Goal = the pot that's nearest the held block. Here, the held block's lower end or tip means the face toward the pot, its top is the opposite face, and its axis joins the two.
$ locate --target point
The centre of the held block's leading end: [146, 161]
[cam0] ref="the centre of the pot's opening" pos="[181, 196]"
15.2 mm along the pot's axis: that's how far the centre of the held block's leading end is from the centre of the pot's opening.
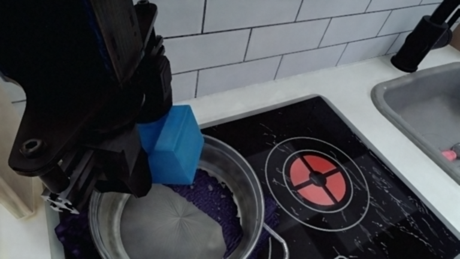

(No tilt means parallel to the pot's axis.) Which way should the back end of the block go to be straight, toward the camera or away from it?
Toward the camera, by 6.2°.
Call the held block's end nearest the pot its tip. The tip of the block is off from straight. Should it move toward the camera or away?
away
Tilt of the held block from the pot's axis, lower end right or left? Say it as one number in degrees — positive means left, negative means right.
-20.0
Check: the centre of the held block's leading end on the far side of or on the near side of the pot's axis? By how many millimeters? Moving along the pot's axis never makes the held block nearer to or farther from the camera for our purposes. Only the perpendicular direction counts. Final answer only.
far side, 15 mm
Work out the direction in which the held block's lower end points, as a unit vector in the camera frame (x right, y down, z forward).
[0.20, 0.68, 0.71]
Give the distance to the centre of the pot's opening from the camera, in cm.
17.0 cm
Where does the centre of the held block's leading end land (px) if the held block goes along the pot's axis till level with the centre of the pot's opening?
[147, 175]
